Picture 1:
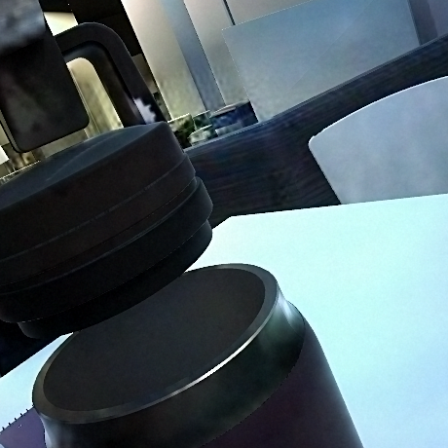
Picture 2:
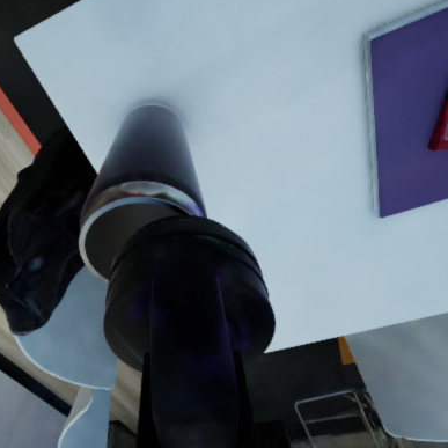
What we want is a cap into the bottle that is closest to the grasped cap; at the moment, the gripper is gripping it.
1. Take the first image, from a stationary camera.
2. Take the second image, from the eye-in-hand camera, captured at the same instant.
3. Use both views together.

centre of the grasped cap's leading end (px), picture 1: [116, 274]
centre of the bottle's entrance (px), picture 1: [152, 329]
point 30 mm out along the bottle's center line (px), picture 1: [107, 239]
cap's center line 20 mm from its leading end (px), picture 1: [88, 221]
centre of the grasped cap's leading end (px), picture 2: [182, 266]
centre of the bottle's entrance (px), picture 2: [142, 250]
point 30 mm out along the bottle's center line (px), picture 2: [138, 294]
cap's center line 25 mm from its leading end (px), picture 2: [186, 307]
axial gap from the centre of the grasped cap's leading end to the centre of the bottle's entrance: 13.3 mm
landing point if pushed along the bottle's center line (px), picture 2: [181, 248]
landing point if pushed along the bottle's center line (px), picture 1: [133, 308]

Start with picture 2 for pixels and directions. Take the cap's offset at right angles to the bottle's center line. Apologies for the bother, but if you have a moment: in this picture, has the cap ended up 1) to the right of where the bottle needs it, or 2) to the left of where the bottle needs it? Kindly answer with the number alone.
1

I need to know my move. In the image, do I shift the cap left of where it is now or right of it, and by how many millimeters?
Left of it, 23.4 mm

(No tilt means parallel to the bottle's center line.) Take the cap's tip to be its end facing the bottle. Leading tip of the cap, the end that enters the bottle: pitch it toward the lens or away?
Toward the lens

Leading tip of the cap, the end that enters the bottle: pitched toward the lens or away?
Away

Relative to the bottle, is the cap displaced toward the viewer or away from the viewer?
Toward the viewer

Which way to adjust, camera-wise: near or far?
Far.

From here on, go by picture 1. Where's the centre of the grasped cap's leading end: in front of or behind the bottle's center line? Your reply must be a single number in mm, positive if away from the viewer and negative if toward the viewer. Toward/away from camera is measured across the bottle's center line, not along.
+23.4

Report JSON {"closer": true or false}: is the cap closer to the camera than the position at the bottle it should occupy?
{"closer": false}
